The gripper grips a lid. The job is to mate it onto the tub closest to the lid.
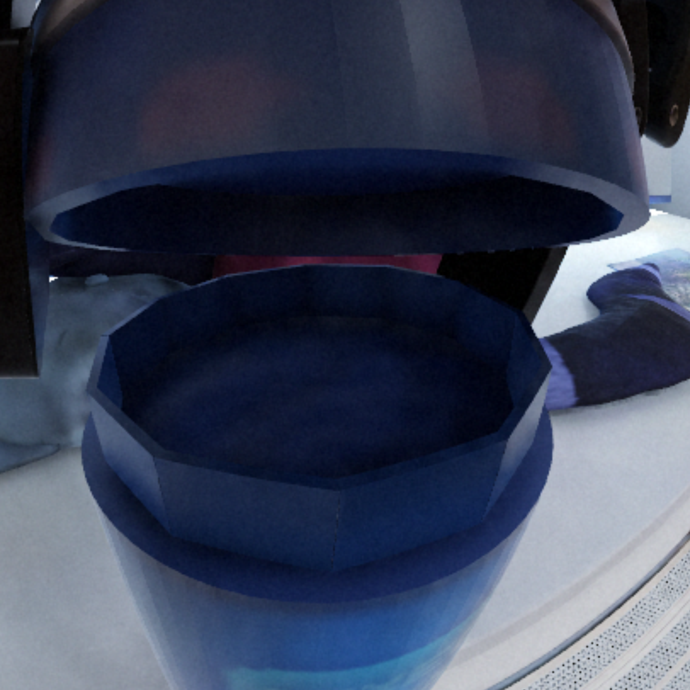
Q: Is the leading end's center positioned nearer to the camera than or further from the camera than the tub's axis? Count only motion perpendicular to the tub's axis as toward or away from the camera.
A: nearer
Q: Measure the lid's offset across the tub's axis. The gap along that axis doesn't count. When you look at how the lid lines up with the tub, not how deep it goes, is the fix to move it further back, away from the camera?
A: Yes
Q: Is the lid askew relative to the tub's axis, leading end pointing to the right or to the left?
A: left
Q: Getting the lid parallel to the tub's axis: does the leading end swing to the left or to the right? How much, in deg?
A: 2.2° right
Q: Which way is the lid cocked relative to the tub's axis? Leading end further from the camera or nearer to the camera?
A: nearer
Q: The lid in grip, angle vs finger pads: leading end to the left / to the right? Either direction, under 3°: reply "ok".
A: ok
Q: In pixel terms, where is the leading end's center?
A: x=336, y=236
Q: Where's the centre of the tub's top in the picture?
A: x=319, y=324
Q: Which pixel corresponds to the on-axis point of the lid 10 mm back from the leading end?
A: x=332, y=158
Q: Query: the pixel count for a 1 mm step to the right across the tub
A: 6.9
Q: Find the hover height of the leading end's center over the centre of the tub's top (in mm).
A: 13.6
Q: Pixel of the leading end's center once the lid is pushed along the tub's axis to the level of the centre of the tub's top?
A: x=339, y=337
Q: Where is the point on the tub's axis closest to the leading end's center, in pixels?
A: x=314, y=230
